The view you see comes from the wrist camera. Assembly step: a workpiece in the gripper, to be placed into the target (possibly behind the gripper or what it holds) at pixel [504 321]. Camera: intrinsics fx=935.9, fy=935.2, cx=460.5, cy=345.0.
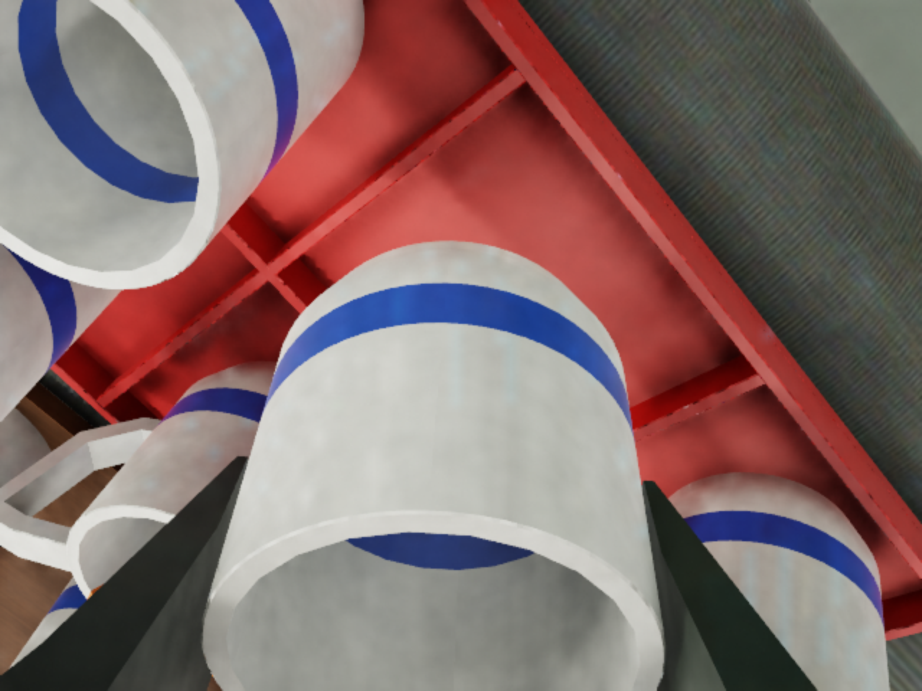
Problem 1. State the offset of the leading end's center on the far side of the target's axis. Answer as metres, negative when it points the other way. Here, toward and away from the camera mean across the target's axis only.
-0.017
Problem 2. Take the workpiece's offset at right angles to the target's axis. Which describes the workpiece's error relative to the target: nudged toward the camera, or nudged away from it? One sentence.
It's nudged toward the camera.
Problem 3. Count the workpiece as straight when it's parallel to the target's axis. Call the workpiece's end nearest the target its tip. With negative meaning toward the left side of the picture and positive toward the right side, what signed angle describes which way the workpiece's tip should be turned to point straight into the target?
+14.4°
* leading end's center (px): [452, 360]
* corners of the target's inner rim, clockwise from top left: [274, 274], [526, 79], [759, 374], [488, 497]
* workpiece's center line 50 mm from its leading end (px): [436, 610]
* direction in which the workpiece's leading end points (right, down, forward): [0.04, -0.63, 0.78]
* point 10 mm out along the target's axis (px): [492, 348]
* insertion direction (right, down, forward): [0.28, -0.56, 0.78]
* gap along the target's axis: 0.039 m
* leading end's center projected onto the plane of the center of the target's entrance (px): [508, 248]
